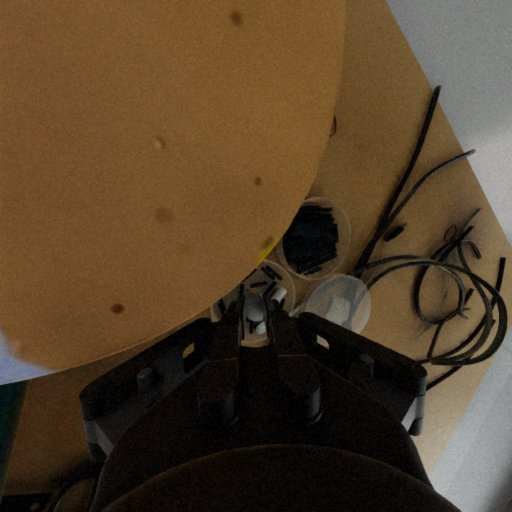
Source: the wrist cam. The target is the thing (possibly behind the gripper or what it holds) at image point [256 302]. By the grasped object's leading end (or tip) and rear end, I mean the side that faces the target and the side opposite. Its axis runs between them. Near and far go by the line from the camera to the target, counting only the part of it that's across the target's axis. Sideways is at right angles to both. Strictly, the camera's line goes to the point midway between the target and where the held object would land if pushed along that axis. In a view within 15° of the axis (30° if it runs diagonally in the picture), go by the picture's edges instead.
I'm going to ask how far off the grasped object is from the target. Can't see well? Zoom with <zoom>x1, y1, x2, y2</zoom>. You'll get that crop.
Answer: <zoom>180, 250, 330, 400</zoom>
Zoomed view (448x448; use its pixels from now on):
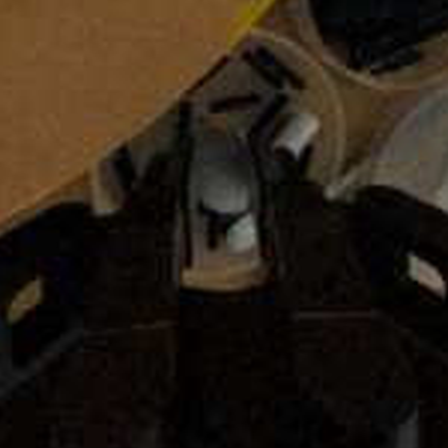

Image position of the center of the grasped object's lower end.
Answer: [221, 161]

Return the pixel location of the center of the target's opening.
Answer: [229, 158]

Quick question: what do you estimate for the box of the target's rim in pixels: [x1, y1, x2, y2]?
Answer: [97, 34, 341, 275]

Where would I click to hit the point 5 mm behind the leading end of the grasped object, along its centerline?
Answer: [221, 170]

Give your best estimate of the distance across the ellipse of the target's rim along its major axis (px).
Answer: 261

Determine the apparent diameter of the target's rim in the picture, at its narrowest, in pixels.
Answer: 223

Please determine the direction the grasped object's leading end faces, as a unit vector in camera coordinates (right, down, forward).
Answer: [-0.04, -0.30, 0.95]

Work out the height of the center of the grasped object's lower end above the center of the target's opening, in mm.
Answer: 3.4

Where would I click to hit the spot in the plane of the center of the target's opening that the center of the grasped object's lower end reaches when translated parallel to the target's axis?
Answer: [218, 157]

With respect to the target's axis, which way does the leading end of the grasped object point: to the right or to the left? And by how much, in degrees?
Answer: 17.2° right

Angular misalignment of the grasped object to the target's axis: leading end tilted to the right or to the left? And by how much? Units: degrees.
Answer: 17.2° right

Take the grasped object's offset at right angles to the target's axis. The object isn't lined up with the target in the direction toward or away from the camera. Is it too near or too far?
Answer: Too near
